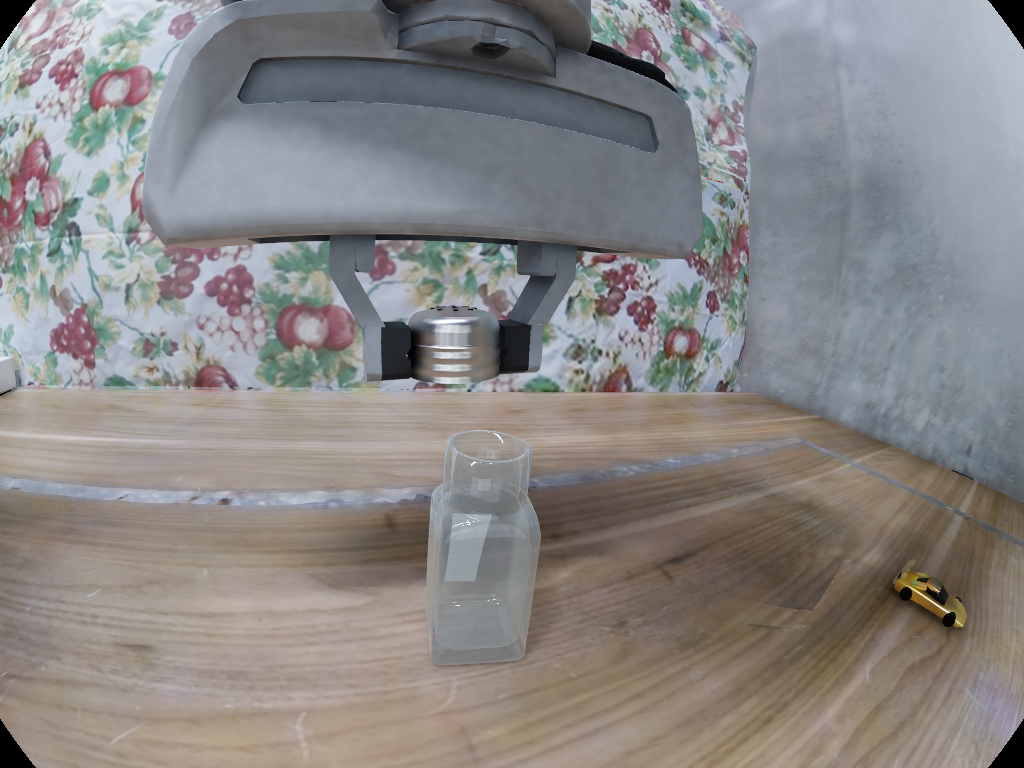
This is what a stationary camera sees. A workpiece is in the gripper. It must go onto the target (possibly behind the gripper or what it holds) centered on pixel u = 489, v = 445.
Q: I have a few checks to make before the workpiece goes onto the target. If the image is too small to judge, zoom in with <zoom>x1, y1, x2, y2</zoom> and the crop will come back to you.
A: <zoom>340, 270, 600, 530</zoom>
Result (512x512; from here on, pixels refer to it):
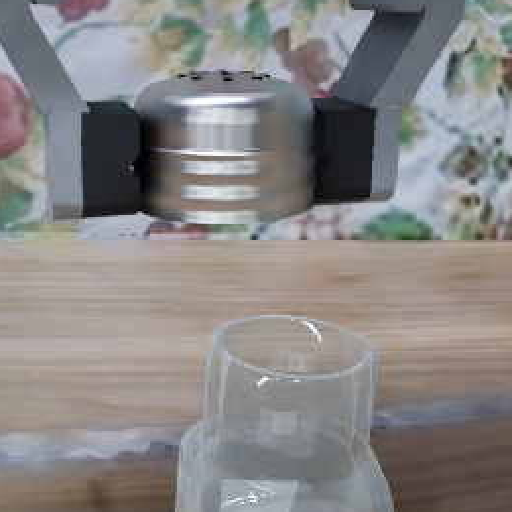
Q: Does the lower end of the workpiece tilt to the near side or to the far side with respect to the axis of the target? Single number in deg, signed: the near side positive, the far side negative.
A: -1
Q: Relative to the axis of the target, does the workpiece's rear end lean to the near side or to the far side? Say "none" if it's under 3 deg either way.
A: none
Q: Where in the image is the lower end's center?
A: [223, 199]
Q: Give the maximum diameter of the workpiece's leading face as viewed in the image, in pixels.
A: 185 px
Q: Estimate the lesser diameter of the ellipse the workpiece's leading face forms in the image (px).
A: 44 px
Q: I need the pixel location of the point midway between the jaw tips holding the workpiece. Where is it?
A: [220, 209]
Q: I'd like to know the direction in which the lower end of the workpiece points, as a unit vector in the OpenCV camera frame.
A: [-0.03, 0.96, 0.26]
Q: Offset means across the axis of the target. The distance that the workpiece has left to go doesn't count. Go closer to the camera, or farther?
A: Closer.
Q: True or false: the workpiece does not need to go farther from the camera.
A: True
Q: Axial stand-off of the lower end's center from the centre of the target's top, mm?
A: 23 mm
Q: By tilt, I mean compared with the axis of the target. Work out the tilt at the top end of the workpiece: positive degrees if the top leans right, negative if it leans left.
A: -4°
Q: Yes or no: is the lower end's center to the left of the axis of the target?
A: yes
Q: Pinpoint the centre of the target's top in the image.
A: [293, 345]
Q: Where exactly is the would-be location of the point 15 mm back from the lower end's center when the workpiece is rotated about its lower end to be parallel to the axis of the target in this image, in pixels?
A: [230, 114]
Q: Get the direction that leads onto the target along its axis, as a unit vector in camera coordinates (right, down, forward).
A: [-0.11, 0.97, 0.23]
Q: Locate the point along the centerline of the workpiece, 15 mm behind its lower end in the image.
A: [223, 114]
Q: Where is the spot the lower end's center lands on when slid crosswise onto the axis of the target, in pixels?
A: [306, 217]
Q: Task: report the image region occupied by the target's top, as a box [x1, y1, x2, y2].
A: [208, 314, 379, 381]
